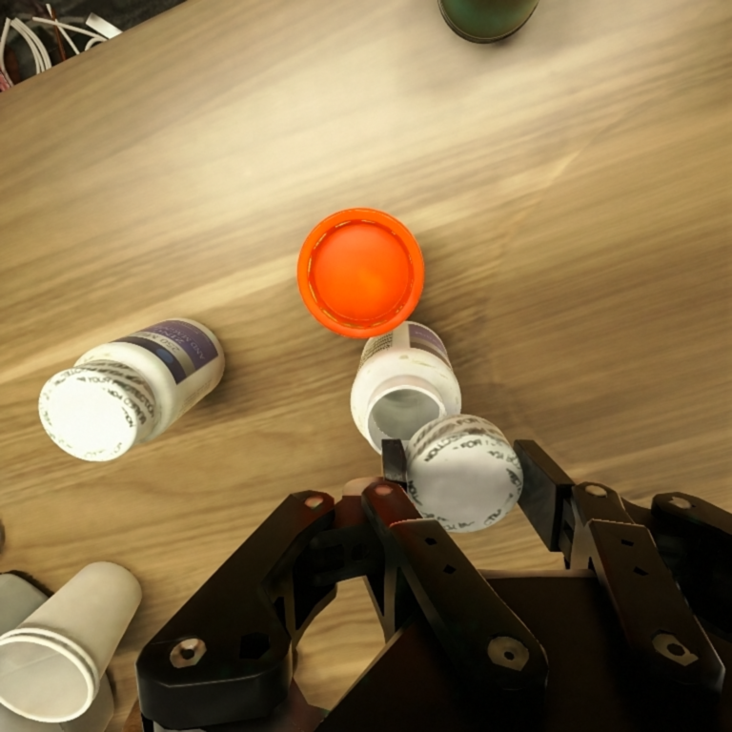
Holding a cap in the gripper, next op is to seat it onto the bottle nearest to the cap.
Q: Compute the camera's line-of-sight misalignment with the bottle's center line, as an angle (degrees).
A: 25 degrees
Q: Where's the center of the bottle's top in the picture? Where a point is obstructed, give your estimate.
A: [405, 425]
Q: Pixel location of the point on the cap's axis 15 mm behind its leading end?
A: [464, 483]
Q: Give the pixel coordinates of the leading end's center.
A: [455, 459]
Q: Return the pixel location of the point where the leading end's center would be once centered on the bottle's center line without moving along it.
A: [406, 428]
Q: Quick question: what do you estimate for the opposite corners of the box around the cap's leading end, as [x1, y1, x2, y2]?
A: [403, 412, 508, 502]
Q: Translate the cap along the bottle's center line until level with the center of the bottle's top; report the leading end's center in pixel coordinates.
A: [455, 455]
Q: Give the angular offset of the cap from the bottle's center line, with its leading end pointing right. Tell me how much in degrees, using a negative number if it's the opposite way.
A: -3
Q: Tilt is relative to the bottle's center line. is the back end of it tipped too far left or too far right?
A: right
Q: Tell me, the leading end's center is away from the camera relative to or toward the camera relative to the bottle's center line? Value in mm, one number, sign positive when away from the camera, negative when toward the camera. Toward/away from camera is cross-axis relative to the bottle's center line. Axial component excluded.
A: 14.8
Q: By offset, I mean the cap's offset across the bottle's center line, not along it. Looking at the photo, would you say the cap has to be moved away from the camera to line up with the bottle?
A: No
